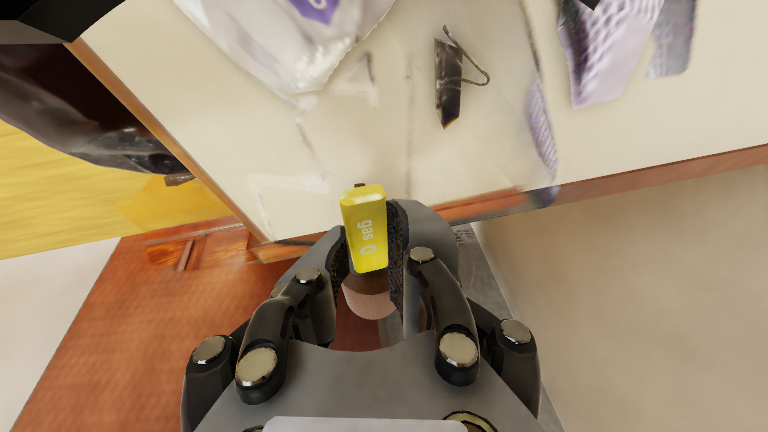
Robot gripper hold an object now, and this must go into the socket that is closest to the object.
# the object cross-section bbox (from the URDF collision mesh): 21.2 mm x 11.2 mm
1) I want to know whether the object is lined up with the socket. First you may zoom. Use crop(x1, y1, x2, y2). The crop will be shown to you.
crop(320, 180, 450, 310)
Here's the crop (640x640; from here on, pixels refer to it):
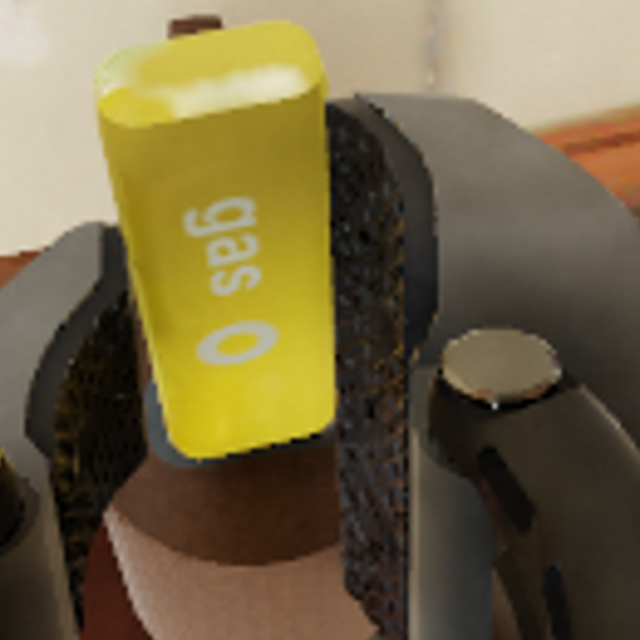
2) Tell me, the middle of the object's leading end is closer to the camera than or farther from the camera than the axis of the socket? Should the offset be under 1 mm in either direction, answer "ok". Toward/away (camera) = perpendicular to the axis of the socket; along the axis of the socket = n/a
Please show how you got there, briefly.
Leading end at (251, 414), socket at (252, 402)
Gap along the axis ≈ 1.7 mm
Pushed straight in, it lands at (252, 421)
Its miss has a component of 18.3 px closer to the camera
Scale that way ≈ 7.05 px/mm
Offset = 18.3 / 7.05 = 2.6 mm
Answer: closer
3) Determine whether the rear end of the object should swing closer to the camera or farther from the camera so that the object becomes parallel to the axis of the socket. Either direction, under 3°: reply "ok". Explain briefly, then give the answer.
If it were straight, the object would be seen about 28° from end-on
It's seen about 30° from end-on
Its rear end leans 30 - 28 = 2° farther from the camera, so its leading end points closer to the camera
Answer: ok
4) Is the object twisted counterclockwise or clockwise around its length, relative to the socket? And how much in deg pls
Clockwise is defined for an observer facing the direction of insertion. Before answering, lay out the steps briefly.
Across its leading end, its midline runs from (171, 433) to (330, 396)
Matched to the socket, that would run from (170, 427) to (332, 402)
So it's rolled about 4° counterclockwise
Answer: counterclockwise, 4°
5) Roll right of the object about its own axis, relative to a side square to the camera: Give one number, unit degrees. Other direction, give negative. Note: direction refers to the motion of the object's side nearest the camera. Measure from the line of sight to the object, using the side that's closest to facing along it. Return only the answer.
5
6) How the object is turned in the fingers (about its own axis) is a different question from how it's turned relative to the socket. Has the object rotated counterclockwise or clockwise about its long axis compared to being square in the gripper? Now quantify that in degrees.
counterclockwise, 10°
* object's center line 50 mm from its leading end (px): (218, 149)
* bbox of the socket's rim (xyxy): [163, 352, 342, 455]
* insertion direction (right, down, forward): [0.00, 0.62, 0.79]
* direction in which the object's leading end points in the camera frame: [0.03, 0.65, 0.76]
